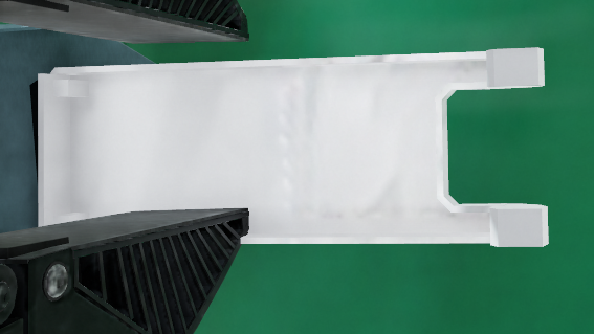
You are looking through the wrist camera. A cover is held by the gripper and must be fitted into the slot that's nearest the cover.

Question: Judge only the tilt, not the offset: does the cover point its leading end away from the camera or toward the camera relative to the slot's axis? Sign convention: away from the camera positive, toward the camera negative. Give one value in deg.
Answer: +3
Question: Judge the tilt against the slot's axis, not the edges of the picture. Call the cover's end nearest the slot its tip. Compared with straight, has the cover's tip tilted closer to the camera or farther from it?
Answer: Farther from the camera.
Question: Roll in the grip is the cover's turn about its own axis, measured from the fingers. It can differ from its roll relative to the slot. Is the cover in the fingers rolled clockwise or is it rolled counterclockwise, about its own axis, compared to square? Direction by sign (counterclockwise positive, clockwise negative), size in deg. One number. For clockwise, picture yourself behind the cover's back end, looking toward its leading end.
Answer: 0
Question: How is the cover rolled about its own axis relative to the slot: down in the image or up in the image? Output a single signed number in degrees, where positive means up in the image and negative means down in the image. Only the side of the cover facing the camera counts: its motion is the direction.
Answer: +8
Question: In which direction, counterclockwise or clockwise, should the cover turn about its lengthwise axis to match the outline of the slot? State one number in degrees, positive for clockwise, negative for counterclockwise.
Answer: -8
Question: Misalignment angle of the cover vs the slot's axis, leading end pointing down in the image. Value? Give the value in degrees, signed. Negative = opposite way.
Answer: +1
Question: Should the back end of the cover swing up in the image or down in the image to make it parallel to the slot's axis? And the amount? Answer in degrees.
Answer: down, 1°
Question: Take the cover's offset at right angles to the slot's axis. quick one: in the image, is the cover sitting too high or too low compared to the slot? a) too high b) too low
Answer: a
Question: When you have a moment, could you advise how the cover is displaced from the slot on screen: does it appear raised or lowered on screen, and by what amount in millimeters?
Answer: Raised, 2.5 mm
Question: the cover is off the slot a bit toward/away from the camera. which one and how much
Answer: toward, 1.7 mm
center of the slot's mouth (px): [54, 167]
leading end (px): [53, 155]
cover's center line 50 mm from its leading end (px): [273, 151]
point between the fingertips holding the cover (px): [197, 152]
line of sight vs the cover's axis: 53°
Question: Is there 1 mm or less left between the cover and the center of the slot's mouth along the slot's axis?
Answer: yes
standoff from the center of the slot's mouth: 0.7 mm
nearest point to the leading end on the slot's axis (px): [57, 167]
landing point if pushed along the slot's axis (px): [50, 155]
